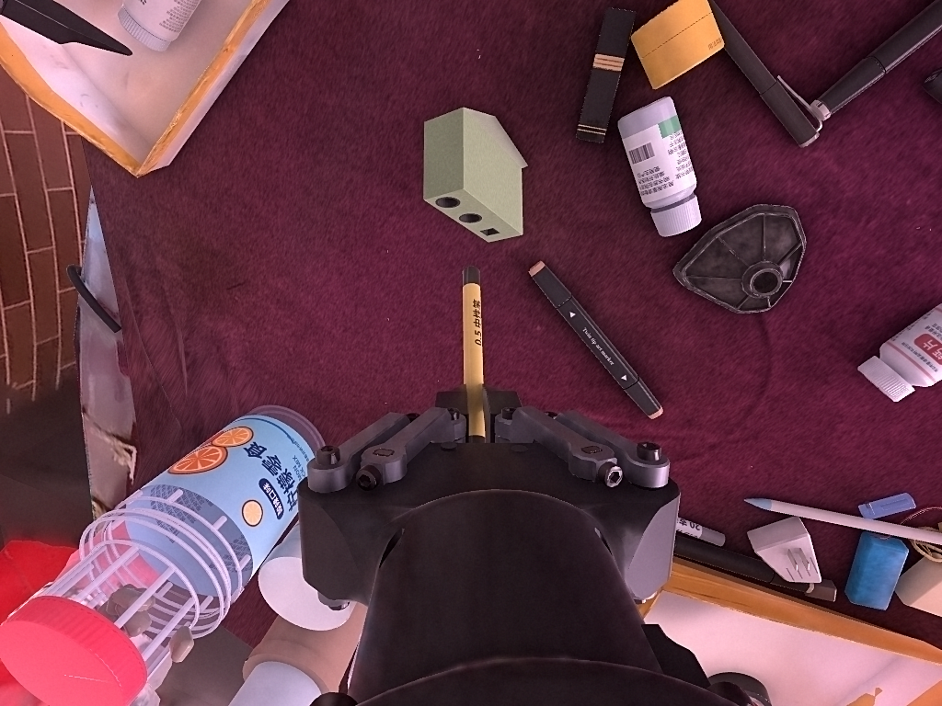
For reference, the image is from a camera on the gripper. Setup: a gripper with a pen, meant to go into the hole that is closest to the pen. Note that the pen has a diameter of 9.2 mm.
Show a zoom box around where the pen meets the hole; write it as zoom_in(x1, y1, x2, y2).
zoom_in(390, 160, 570, 340)
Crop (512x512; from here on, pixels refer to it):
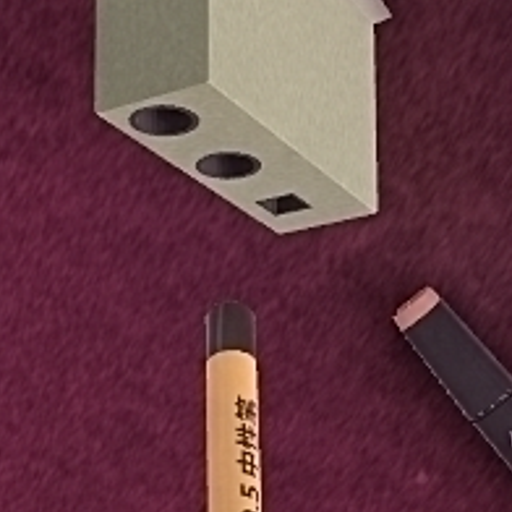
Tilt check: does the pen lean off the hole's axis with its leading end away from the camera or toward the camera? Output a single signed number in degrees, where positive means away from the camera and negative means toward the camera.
20
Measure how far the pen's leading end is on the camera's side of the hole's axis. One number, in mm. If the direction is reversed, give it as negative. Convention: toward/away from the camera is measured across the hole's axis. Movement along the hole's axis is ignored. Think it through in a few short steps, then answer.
Leading end at [230, 313], hole at [228, 165]
Gap along the axis ≈ 31.9 mm
Pushed straight in, it lands at [229, 153]
Its miss has a component of 12.2 px toward the camera
Scale that way ≈ 2.15 px/mm
Offset = 12.2 / 2.15 = 5.7 mm
Answer: 5.7
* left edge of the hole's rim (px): [201, 166]
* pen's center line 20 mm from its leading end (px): [232, 401]
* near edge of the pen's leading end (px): [229, 298]
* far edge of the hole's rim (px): [228, 176]
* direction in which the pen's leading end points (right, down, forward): [-0.02, -0.88, 0.47]
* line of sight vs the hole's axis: 66°
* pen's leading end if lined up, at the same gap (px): [229, 322]
